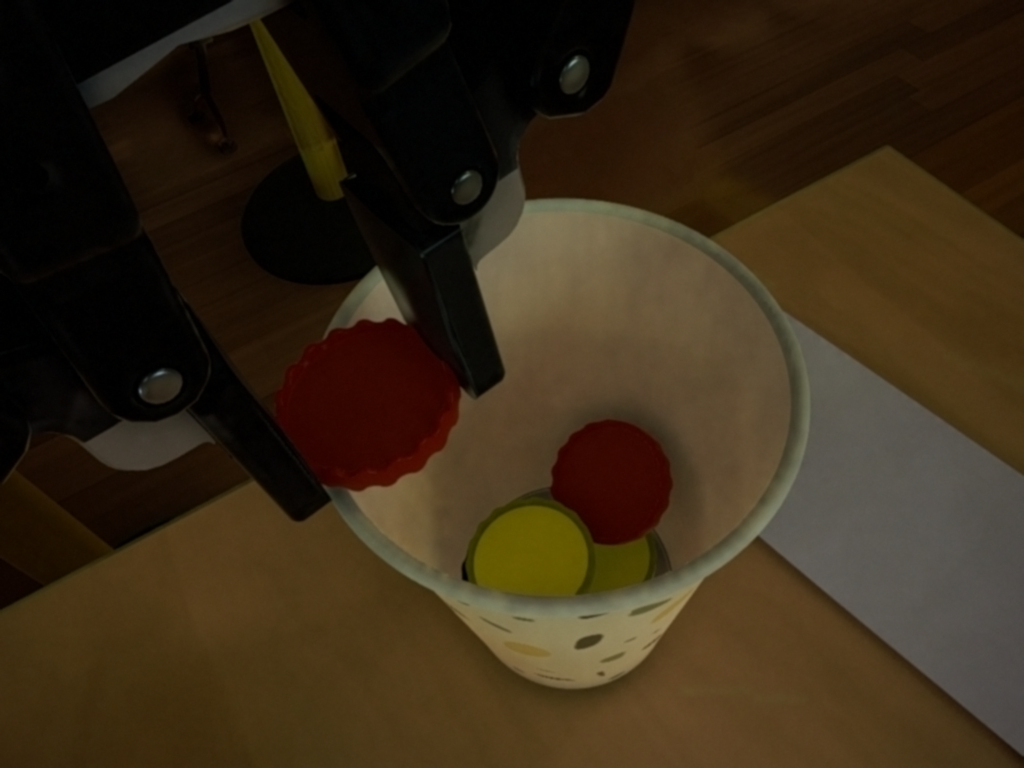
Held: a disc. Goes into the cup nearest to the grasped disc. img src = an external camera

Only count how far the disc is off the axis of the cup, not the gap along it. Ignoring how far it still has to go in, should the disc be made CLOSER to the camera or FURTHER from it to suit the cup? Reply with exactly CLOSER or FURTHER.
FURTHER
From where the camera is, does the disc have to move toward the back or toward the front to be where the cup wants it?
back
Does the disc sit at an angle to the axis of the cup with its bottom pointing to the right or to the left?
Right
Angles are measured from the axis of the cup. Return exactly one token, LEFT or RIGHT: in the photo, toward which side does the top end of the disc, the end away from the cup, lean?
LEFT
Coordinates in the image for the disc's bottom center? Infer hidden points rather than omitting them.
[373, 410]
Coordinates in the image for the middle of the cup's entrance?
[552, 369]
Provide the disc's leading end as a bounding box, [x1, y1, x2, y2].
[286, 337, 461, 492]
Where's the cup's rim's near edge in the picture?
[620, 589]
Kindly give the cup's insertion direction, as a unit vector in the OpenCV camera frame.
[0.08, 0.57, 0.82]
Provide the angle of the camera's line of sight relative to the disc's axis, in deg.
37°
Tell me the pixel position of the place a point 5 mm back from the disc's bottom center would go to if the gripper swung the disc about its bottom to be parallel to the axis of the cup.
[367, 394]
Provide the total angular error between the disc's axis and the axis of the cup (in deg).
5°
